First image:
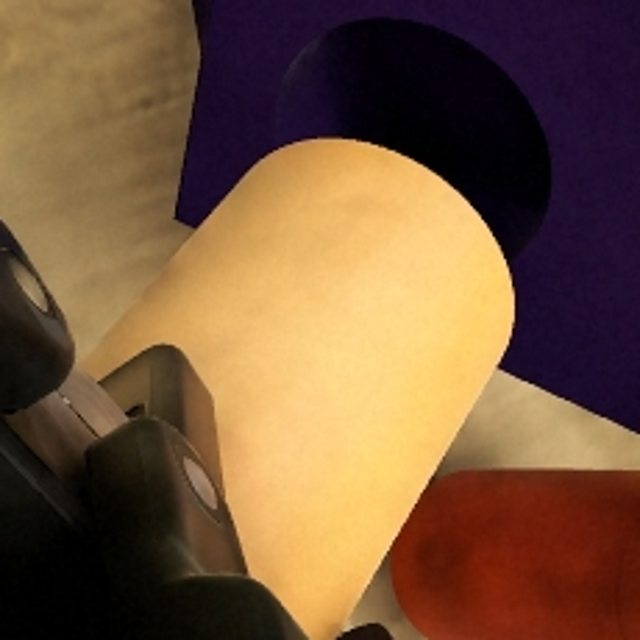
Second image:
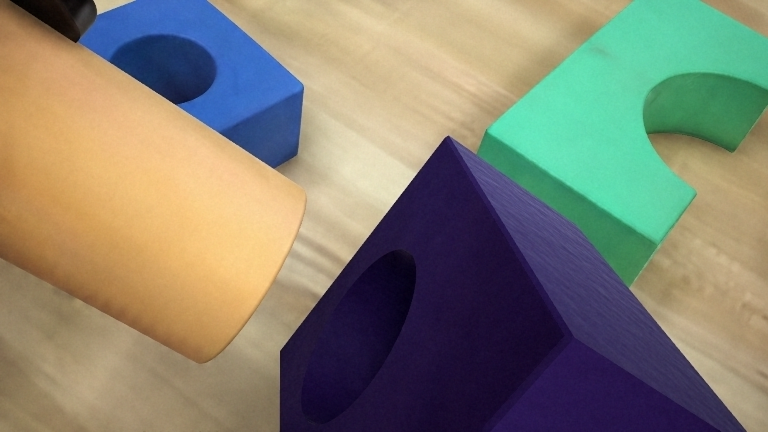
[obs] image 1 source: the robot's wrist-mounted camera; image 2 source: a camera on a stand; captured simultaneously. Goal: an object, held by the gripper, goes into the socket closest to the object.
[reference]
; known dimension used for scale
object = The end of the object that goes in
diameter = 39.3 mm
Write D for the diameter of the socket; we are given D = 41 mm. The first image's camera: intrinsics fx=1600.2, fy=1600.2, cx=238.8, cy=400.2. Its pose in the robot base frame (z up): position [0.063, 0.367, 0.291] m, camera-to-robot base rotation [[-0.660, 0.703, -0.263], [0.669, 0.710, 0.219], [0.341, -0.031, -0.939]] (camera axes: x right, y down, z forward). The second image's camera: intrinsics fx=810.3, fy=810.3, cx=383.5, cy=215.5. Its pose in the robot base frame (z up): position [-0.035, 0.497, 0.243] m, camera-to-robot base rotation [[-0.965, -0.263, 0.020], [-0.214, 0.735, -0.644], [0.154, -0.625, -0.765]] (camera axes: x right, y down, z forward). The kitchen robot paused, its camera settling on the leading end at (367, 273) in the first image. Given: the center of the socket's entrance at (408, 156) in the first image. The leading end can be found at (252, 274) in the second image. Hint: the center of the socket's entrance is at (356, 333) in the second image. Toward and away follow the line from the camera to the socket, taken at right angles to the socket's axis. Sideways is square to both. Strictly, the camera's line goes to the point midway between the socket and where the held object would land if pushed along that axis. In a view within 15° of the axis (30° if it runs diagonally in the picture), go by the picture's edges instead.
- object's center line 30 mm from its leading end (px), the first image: (258, 425)
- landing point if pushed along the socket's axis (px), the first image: (446, 159)
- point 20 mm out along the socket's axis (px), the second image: (276, 287)
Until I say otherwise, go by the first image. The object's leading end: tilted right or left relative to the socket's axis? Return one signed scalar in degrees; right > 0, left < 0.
1
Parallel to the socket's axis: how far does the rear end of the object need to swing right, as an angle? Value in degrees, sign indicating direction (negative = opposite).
1
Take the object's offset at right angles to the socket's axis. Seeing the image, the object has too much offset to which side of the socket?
The right
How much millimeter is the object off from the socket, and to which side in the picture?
4.4 mm to the right
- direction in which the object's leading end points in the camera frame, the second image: [0.80, 0.52, 0.31]
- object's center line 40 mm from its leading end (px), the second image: (61, 164)
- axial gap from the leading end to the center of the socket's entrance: 27.0 mm
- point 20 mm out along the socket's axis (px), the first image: (349, 238)
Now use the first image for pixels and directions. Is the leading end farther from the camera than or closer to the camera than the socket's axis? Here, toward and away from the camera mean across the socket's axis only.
closer
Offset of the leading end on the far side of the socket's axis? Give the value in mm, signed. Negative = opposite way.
-3.3
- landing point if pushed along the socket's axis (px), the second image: (364, 339)
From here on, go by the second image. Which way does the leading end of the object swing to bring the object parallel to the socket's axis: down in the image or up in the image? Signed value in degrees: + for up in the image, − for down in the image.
0
